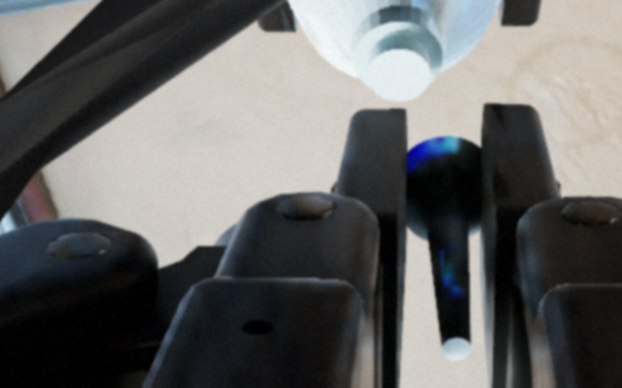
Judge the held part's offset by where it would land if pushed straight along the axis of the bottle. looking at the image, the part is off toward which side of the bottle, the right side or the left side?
the right side
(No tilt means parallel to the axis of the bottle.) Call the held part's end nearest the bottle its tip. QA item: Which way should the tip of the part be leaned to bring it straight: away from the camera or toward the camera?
The tip should be leaned 4° toward the camera.
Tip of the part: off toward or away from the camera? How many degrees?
Away, 4°
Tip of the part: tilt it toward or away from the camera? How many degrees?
Toward, 4°
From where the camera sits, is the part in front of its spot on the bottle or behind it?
in front
